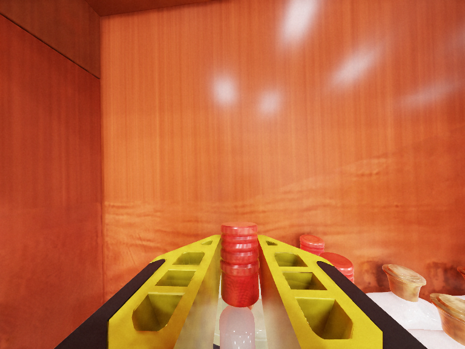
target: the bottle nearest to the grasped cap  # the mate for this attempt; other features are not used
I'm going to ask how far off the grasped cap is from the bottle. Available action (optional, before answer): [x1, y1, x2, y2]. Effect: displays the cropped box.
[160, 179, 330, 349]
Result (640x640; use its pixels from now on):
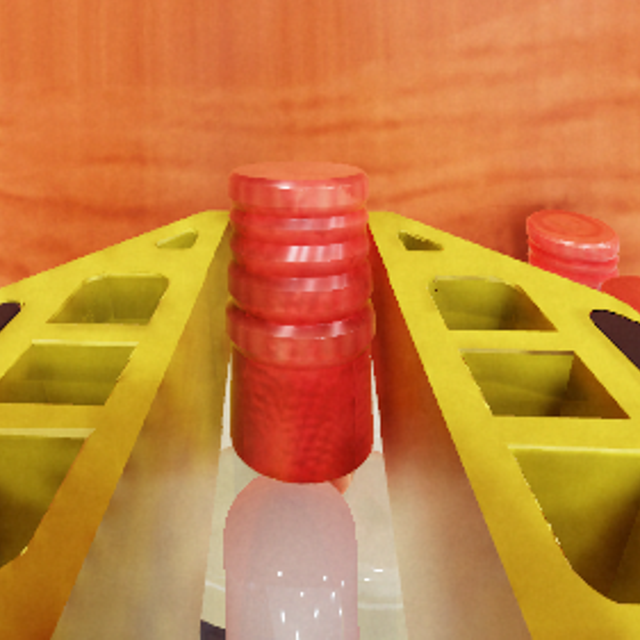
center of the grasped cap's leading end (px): (301, 434)
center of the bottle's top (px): (289, 529)
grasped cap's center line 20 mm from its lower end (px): (299, 282)
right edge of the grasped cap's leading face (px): (373, 435)
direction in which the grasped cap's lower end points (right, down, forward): [0.01, 0.98, -0.21]
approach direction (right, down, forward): [0.02, 1.00, -0.01]
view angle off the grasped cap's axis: 61°
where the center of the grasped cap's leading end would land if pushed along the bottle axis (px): (303, 510)
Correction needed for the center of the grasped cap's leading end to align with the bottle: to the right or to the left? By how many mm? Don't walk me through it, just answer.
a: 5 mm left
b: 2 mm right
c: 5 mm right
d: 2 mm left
d
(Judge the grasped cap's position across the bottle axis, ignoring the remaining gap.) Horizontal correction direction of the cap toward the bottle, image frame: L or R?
L
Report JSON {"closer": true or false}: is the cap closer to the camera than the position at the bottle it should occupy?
{"closer": false}
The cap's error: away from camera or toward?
Away from the camera.
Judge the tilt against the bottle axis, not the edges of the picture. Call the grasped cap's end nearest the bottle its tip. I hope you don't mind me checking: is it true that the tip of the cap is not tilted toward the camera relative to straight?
No
